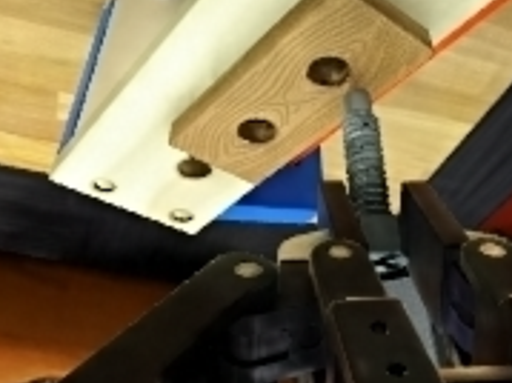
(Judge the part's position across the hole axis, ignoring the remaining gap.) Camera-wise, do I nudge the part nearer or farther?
nearer
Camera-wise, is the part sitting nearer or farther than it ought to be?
farther
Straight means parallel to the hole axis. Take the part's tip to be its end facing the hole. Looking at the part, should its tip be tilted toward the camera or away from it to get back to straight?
away
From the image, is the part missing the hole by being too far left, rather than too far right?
No
